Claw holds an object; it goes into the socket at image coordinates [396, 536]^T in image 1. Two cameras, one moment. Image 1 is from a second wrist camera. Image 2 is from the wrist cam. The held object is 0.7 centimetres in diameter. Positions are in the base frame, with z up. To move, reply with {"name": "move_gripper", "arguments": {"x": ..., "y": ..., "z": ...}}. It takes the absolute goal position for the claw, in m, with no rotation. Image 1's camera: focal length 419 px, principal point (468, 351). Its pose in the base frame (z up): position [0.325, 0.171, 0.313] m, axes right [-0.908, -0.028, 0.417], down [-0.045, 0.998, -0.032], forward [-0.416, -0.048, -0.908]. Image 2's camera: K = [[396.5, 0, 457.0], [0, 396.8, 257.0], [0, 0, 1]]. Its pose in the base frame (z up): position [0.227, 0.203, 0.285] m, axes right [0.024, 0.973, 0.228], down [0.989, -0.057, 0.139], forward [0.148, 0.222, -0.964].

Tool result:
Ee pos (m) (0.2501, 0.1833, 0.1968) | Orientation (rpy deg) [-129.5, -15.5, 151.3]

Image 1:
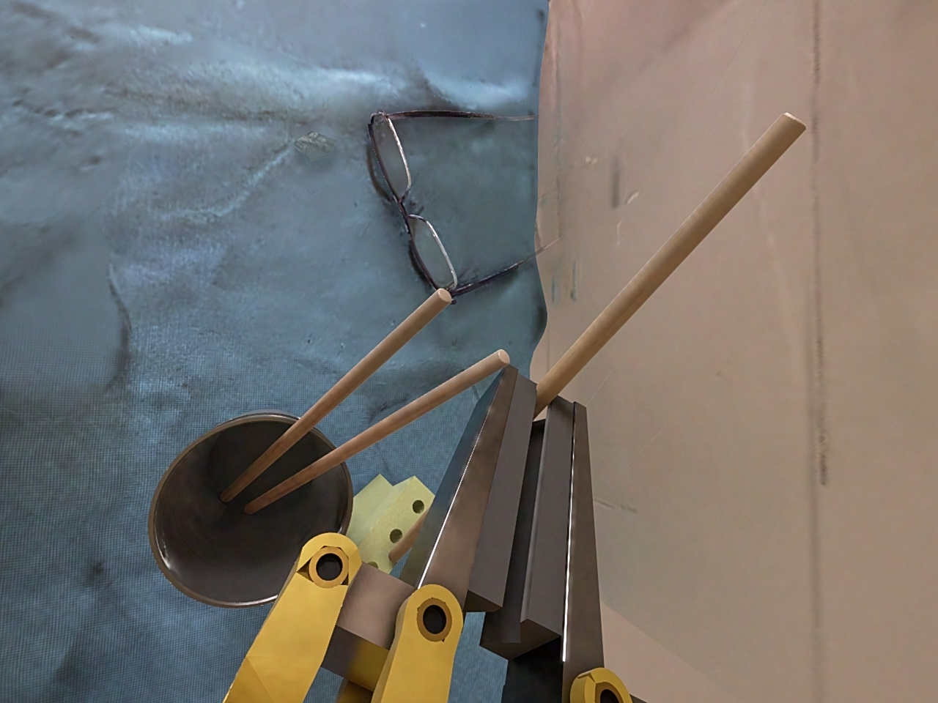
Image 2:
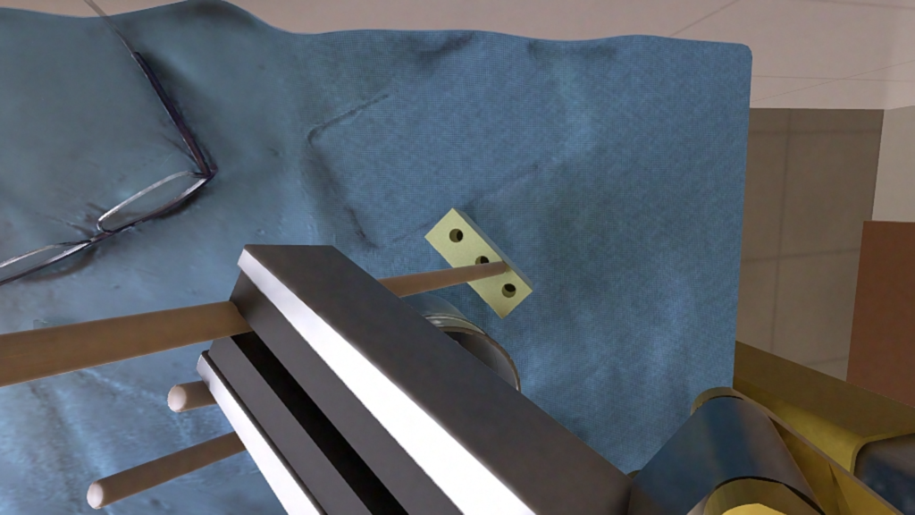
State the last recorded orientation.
[-129.5, -15.5, 151.3]

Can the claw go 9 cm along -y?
{"name": "move_gripper", "arguments": {"x": 0.2501, "y": 0.0933, "z": 0.1968}}
